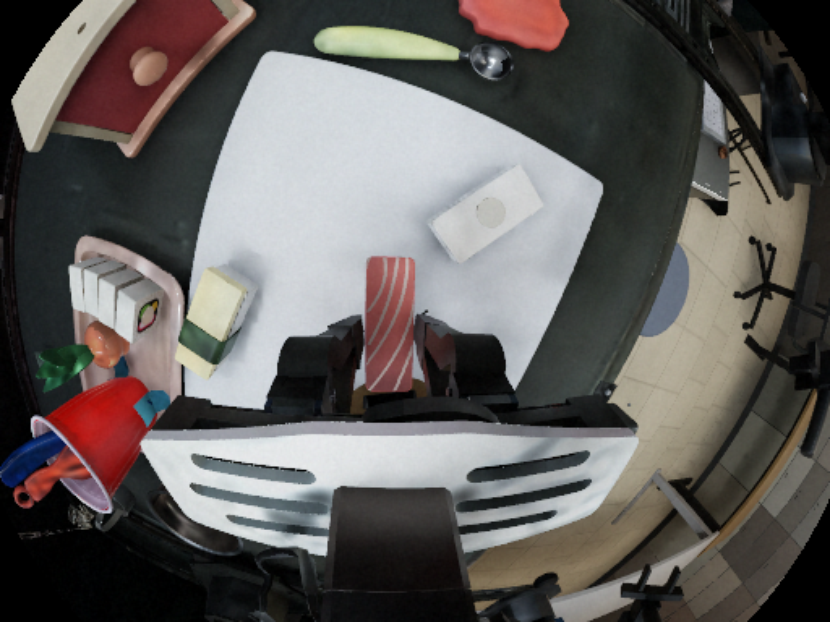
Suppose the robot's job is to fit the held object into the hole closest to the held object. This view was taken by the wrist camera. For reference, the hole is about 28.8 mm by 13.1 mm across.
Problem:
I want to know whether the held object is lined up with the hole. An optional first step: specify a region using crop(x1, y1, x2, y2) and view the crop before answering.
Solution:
crop(290, 180, 550, 440)
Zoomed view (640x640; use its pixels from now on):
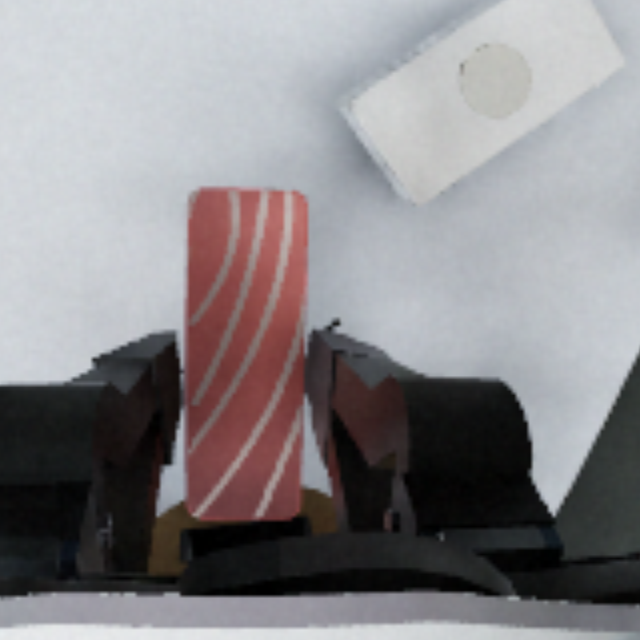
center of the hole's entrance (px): (245, 538)
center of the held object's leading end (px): (242, 512)
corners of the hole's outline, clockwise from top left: (187, 530), (302, 517), (307, 546), (185, 560)
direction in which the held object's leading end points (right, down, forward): [-0.03, 0.99, 0.10]
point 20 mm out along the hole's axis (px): (234, 467)
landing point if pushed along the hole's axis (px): (247, 539)
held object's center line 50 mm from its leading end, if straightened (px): (212, 311)

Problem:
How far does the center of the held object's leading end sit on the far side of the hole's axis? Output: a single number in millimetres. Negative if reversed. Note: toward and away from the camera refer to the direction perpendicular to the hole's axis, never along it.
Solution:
-0.6

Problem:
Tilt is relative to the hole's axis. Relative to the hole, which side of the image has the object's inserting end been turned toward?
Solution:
Left

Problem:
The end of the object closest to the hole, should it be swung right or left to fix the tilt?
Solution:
It should be swung right.

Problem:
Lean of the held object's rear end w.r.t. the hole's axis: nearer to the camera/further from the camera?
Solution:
further

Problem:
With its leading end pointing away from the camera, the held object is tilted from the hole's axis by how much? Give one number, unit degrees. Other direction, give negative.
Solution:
-12

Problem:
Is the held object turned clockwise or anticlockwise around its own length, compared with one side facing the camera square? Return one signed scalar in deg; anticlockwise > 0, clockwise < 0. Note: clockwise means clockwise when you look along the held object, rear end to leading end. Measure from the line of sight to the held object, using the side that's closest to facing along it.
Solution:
2
